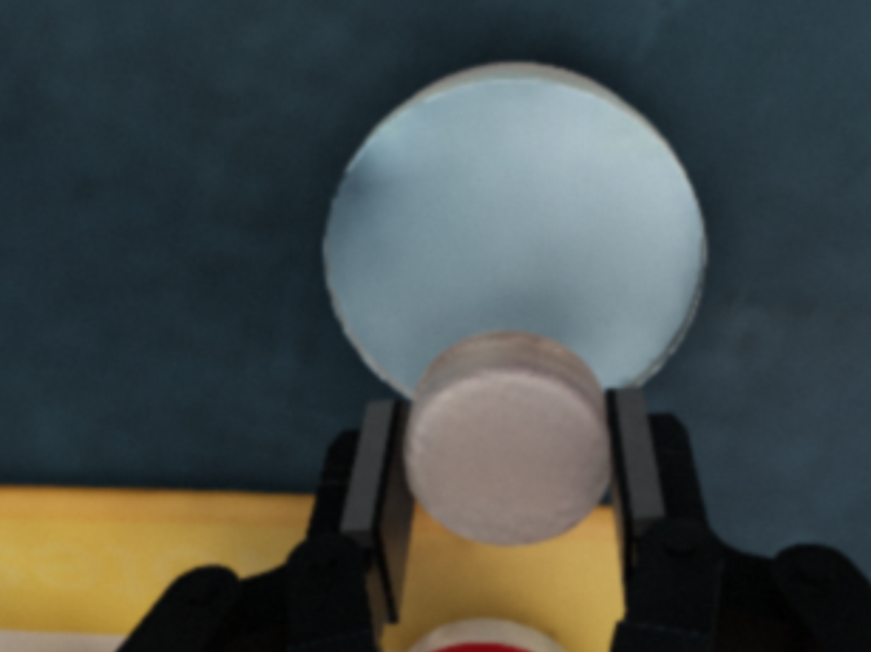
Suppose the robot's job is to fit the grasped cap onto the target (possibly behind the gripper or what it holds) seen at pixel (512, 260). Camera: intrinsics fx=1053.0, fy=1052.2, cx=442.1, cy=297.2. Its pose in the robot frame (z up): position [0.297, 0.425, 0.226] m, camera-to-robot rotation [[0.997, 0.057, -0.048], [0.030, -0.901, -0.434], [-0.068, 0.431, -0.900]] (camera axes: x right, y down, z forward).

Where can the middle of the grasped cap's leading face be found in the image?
(508, 416)
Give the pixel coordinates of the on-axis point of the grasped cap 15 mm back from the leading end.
(506, 458)
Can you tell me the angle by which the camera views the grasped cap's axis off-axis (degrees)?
31°
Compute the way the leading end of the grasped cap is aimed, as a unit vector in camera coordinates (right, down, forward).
[0.08, -0.42, 0.91]
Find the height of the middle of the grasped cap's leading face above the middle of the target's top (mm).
23.8 mm
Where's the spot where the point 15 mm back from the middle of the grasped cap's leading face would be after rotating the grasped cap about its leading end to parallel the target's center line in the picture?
(507, 460)
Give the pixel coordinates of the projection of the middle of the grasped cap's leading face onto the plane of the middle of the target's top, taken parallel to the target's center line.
(509, 358)
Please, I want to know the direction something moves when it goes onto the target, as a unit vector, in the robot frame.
[0.00, 0.00, -1.00]
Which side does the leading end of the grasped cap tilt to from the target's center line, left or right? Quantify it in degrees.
right, 1°
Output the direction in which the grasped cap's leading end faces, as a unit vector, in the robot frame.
[0.01, -0.02, -1.00]
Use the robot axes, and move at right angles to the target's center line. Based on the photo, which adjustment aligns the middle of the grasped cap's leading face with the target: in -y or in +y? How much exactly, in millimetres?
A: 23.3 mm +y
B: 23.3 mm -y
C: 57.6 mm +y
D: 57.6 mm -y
A
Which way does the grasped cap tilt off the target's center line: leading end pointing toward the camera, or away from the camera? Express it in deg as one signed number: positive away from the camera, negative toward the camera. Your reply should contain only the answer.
+1
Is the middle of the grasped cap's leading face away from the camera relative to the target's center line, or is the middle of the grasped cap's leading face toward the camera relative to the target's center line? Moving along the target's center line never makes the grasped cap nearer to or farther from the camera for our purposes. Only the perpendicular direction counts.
away
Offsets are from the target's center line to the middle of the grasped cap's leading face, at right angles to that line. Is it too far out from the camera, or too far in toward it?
Too far out from the camera, 23.3 mm.
